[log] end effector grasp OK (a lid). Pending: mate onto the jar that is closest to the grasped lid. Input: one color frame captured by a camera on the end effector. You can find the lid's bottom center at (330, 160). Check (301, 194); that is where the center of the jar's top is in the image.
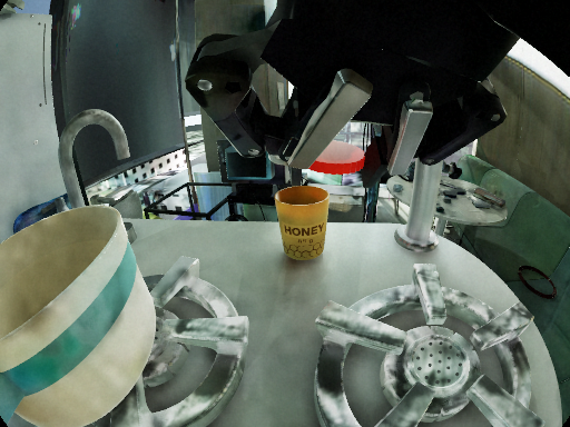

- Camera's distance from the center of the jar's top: 19.6 cm

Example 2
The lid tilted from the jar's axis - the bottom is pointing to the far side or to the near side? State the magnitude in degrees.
10° to the far side

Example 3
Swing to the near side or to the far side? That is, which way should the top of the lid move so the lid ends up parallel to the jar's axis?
Far side

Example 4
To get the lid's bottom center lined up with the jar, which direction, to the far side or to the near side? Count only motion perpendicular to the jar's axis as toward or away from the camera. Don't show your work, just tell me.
Far side
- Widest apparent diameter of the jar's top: 56 px
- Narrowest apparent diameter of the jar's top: 20 px
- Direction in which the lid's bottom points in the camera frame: [0.01, 0.81, 0.58]
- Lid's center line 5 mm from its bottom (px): (331, 153)
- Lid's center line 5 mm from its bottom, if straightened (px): (330, 153)
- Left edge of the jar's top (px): (274, 194)
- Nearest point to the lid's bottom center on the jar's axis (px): (300, 158)
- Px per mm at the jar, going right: 1.2
